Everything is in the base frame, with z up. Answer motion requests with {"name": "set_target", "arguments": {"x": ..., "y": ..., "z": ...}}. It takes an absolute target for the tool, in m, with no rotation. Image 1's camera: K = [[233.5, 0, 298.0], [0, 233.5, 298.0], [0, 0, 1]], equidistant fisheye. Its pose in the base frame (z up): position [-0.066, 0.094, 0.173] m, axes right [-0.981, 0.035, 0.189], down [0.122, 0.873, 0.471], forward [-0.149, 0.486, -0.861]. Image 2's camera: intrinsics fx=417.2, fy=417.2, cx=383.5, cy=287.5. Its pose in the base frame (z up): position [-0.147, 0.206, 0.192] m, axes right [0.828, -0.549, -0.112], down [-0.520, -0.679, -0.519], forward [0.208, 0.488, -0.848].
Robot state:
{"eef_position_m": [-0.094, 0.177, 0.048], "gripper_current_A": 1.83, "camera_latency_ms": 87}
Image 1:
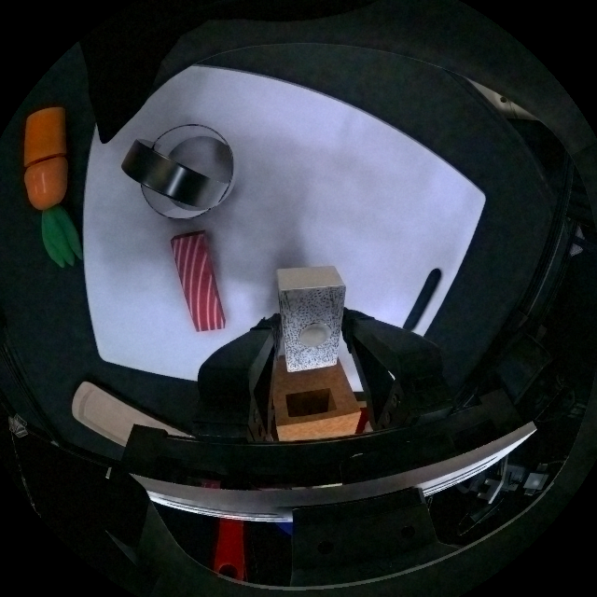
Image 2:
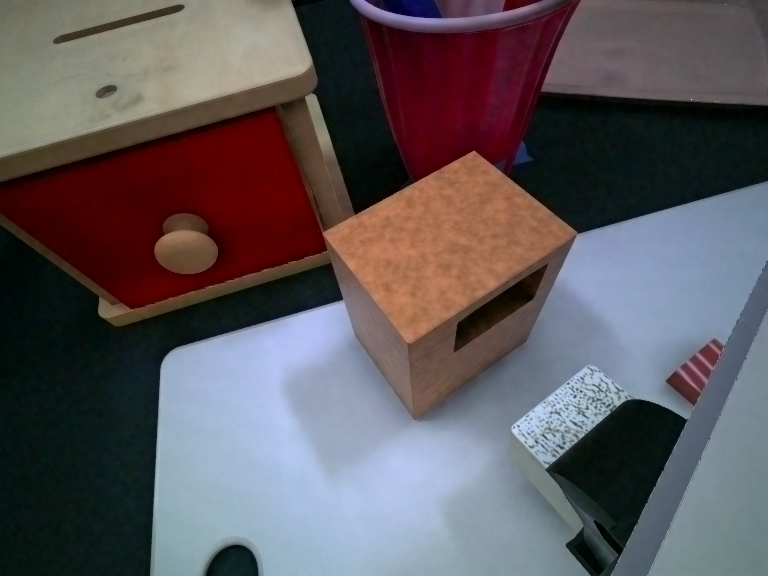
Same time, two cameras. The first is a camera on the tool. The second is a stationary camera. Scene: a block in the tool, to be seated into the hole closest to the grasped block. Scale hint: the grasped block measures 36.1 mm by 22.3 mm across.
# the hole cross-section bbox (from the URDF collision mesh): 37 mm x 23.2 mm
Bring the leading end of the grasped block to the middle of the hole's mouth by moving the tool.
{"name": "set_target", "arguments": {"x": -0.090, "y": 0.208, "z": 0.067}}

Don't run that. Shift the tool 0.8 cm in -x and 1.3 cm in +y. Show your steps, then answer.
Now at [-0.094, 0.177, 0.048]
Move by [-0.008, 0.013, 0.000]
x: -0.094 - 0.008 = -0.102
y: 0.177 + 0.013 = 0.190
z: 0.048 + 0.000 = 0.048
So: {"name": "set_target", "arguments": {"x": -0.102, "y": 0.190, "z": 0.048}}
